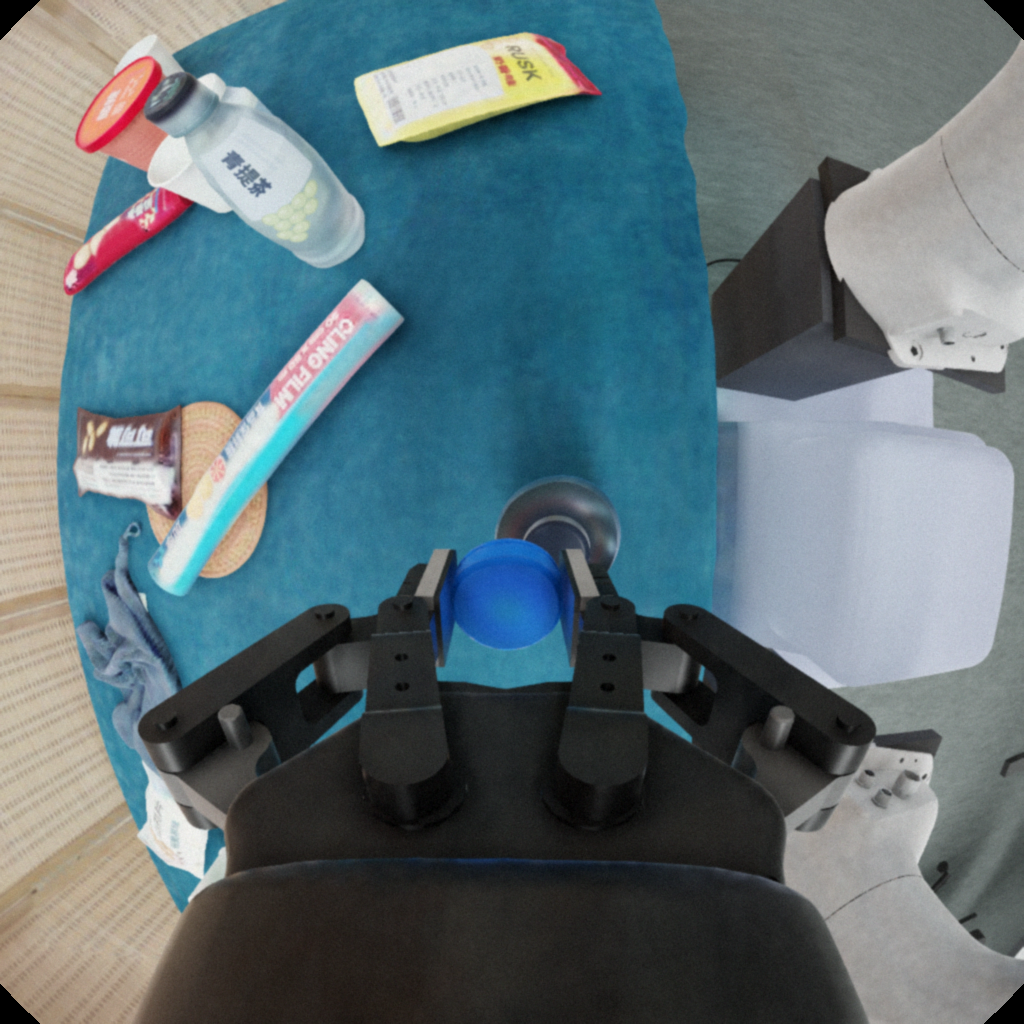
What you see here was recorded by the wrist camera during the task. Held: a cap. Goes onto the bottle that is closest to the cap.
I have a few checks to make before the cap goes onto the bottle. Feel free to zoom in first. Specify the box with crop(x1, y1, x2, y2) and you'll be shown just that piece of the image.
crop(390, 450, 620, 680)
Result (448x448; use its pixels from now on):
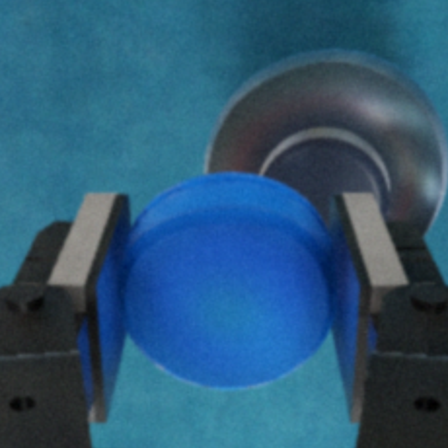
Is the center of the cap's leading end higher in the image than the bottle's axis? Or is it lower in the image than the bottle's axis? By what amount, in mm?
2.8 mm lower
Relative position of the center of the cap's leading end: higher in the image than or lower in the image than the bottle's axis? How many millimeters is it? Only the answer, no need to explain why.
2.8 mm lower
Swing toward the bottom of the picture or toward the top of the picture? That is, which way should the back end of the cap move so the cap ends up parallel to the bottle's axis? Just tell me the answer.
up
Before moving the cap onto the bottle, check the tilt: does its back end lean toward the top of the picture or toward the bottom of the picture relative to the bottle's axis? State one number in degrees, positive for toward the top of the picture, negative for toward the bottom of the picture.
-13
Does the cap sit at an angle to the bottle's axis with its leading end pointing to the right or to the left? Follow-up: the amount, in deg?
7° left
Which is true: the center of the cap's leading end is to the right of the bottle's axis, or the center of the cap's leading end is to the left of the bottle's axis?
left
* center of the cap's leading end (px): (228, 262)
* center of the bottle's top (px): (322, 205)
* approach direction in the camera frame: [0.11, -0.09, 0.99]
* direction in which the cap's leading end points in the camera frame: [-0.01, -0.31, 0.95]
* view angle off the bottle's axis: 10°
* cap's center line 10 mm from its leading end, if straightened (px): (221, 277)
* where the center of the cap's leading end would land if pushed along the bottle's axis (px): (251, 217)
